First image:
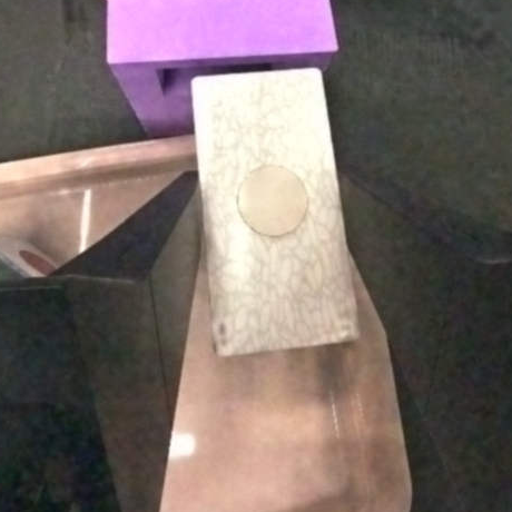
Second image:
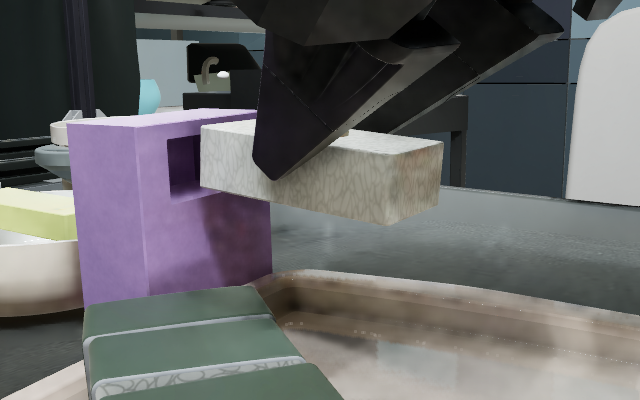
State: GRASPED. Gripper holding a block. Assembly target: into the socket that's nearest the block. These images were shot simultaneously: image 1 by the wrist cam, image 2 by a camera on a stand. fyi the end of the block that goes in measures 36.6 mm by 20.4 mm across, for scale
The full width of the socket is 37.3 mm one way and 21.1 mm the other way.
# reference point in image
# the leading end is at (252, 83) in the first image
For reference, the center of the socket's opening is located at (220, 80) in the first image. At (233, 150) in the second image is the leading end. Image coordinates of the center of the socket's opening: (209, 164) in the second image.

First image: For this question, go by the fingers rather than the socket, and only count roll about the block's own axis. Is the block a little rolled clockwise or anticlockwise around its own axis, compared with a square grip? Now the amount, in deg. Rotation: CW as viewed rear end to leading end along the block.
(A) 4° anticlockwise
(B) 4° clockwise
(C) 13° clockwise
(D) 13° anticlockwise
B

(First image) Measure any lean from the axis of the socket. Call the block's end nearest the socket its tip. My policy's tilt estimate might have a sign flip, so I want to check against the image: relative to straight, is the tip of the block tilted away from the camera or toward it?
The tip is tilted toward the camera.

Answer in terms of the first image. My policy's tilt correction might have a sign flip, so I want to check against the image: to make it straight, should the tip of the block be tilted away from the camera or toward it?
The tip should be tilted away from the camera.

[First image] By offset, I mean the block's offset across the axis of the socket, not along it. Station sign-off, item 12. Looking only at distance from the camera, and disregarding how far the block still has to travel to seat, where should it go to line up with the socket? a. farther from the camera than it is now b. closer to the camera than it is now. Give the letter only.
a

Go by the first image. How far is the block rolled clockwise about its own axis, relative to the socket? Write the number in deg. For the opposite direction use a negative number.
1

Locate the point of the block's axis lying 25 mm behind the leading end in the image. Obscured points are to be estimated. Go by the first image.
(261, 165)

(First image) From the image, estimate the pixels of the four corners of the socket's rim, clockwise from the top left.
(155, 69), (285, 61), (274, 90), (164, 96)

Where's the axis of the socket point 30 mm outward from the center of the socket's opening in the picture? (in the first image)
(228, 175)

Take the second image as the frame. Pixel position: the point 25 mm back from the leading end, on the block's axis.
(292, 160)

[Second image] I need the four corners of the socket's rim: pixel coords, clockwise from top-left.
(166, 139), (243, 127), (246, 185), (171, 205)

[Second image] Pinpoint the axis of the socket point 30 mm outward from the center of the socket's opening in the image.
(279, 170)

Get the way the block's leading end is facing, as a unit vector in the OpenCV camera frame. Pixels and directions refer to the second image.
[-0.84, -0.17, 0.52]

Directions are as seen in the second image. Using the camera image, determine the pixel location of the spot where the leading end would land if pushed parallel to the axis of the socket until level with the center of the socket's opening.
(227, 150)

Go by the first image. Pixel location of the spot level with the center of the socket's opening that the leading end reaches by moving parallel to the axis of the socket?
(251, 73)

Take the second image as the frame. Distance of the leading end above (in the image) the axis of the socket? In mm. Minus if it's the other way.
5.4

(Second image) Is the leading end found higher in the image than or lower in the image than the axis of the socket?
higher
